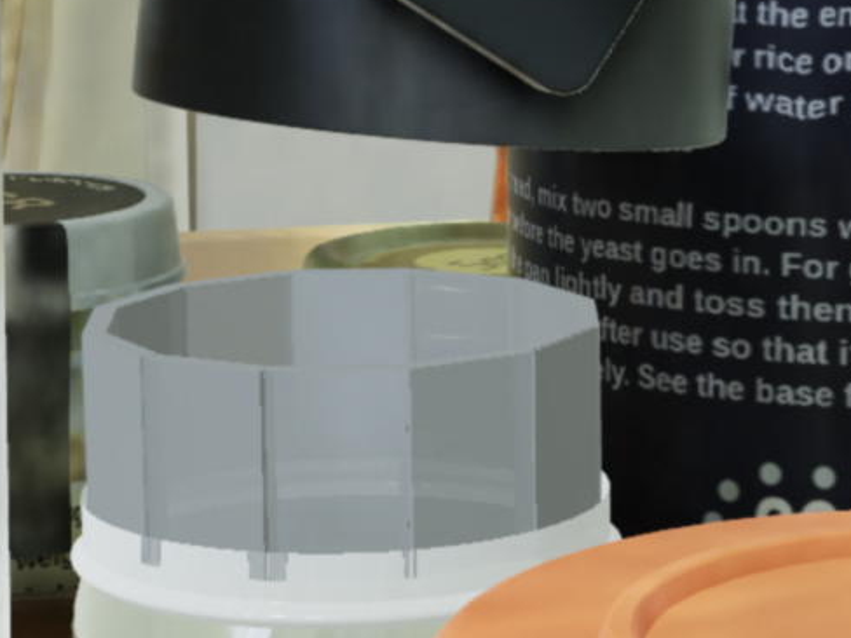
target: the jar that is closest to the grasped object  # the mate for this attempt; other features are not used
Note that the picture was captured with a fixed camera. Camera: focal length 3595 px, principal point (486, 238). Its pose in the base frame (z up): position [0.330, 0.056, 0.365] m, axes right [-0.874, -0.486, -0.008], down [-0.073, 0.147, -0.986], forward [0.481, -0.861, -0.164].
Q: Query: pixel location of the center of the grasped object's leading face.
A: (428, 115)

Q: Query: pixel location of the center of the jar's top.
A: (341, 313)

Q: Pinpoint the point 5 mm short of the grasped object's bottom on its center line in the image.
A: (433, 56)

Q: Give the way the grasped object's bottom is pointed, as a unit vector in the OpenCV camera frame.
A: [-0.09, 0.99, 0.13]

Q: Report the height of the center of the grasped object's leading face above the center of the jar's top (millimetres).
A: 16 mm

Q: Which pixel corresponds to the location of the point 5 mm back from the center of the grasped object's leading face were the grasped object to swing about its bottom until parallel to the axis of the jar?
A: (427, 56)

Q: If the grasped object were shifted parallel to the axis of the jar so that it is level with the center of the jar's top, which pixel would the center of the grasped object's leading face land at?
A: (430, 306)

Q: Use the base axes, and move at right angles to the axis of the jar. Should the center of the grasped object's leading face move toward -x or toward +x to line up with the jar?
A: +x

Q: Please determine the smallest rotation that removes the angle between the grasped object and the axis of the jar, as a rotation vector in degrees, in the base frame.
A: [-4, 4, 0]

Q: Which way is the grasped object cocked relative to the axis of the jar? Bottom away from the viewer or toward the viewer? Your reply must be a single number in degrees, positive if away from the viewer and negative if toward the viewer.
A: -1.9

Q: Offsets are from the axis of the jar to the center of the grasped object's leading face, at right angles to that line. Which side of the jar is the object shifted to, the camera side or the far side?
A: The far side, 3 mm.

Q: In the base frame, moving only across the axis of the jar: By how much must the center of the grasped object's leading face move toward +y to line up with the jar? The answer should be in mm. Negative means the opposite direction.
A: 6

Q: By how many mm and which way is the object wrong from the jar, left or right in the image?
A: 7 mm right

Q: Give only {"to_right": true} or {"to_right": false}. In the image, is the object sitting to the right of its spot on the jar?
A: {"to_right": true}

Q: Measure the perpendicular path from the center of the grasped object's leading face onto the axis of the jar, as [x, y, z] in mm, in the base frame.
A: [5.1, 6.1, 0.0]
